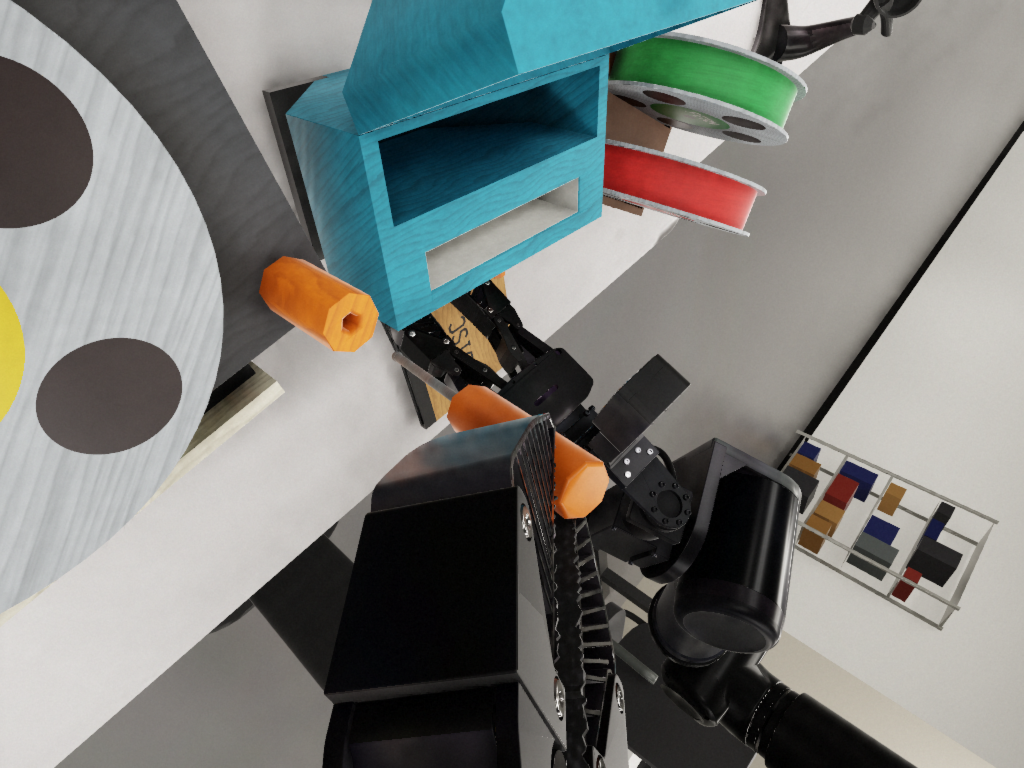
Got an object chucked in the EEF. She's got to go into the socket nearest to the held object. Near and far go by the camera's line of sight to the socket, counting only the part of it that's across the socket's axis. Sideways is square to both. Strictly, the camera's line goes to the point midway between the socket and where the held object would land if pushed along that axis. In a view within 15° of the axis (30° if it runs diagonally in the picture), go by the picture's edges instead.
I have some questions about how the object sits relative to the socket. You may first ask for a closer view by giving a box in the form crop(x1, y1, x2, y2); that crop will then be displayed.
crop(320, 280, 480, 440)
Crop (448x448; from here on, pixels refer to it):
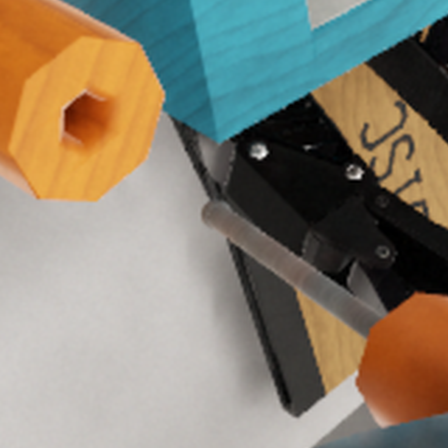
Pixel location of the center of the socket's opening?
[90, 121]
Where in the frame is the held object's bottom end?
[209, 210]
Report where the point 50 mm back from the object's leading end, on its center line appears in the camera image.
[425, 364]
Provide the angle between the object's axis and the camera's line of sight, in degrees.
31.3 deg
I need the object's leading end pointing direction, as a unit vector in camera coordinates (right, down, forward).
[-0.57, -0.34, 0.74]
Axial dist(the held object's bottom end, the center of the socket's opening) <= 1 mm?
no
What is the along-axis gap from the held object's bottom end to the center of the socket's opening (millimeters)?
23.4 mm
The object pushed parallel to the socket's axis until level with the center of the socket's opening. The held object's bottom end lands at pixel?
[96, 141]
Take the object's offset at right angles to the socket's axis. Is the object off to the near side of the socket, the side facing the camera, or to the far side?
far
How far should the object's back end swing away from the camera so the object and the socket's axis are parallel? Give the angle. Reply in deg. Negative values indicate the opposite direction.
14.6
